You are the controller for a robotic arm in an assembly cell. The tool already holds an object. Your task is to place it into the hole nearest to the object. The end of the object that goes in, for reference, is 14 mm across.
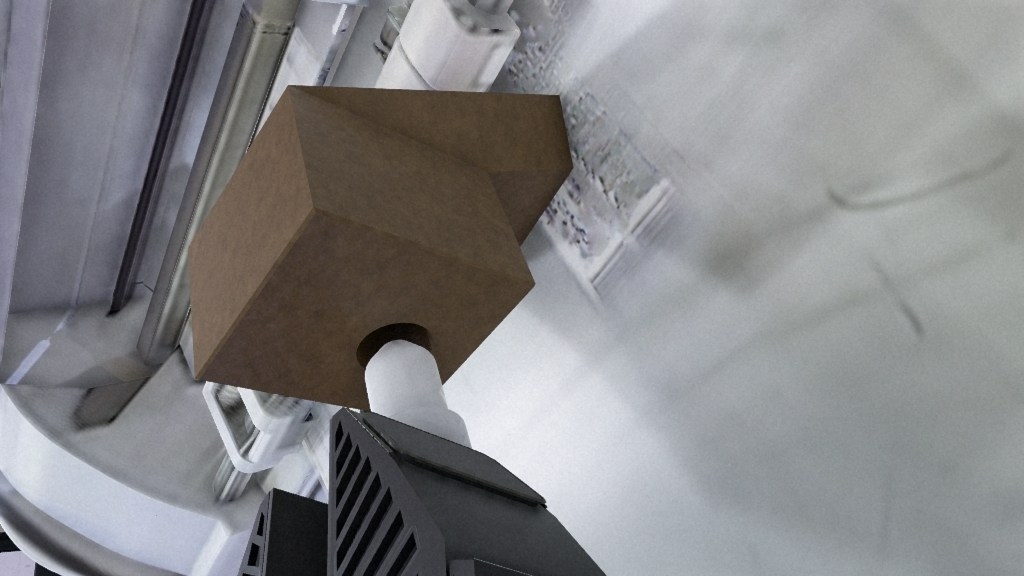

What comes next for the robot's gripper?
Shift the object 6.6 mm to the far side. Then slide it straight in.
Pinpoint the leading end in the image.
(396, 349)
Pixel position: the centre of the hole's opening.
(395, 348)
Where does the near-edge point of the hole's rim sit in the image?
(388, 324)
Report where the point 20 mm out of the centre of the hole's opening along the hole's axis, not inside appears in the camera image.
(415, 427)
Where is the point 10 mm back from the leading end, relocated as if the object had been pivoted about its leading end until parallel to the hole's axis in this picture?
(406, 389)
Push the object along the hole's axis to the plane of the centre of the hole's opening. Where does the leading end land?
(390, 329)
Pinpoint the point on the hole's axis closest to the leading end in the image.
(400, 369)
